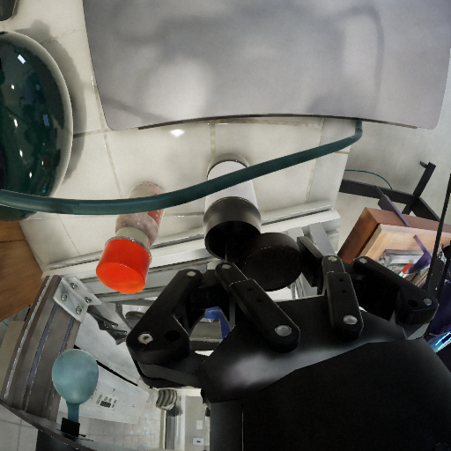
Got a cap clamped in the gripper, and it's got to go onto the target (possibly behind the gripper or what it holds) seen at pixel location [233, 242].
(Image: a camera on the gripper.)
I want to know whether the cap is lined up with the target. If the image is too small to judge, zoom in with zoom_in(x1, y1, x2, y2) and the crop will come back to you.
zoom_in(160, 150, 350, 340)
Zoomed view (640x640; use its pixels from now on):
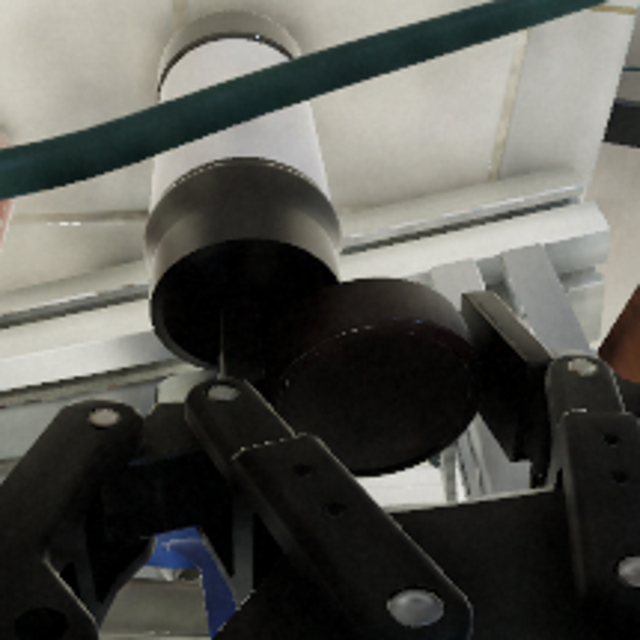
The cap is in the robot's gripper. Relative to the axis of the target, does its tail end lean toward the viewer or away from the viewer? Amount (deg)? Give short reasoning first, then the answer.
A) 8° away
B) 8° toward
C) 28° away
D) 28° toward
If it were straight, the cap would be seen about 51° from end-on
It's seen about 43° from end-on
Its tail end leans 51 - 43 = 8° toward the viewer, so its leading end points away from the viewer
Final answer: B
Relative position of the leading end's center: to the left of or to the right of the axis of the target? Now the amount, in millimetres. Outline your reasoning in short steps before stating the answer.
Leading end at [365, 362], target at [247, 313]
Gap along the axis ≈ 6.3 mm
Pushed straight on, it lands at [361, 340]
Its miss has a component of 108.8 px to the right
Scale that way ≈ 4.77 px/mm
Offset = 108.8 / 4.77 = 22.8 mm
Final answer: 22.8 mm right
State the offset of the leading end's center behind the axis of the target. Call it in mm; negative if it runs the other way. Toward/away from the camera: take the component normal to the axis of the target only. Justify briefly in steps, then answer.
Leading end at [365, 362], target at [247, 313]
Gap along the axis ≈ 6.3 mm
Pushed straight on, it lands at [361, 340]
Its miss has a component of 43.3 px away from the viewer
Scale that way ≈ 3.22 px/mm
Offset = 43.3 / 3.22 = 13.4 mm
Final answer: 13.4
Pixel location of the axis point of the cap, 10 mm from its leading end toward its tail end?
[373, 395]
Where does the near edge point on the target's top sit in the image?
[231, 239]
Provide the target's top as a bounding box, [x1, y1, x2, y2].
[149, 239, 344, 375]
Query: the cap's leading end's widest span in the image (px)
213
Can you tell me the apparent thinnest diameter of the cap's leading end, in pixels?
155
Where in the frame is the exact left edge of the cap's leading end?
[259, 378]
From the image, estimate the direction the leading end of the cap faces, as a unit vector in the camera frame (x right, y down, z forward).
[-0.01, -0.56, 0.83]
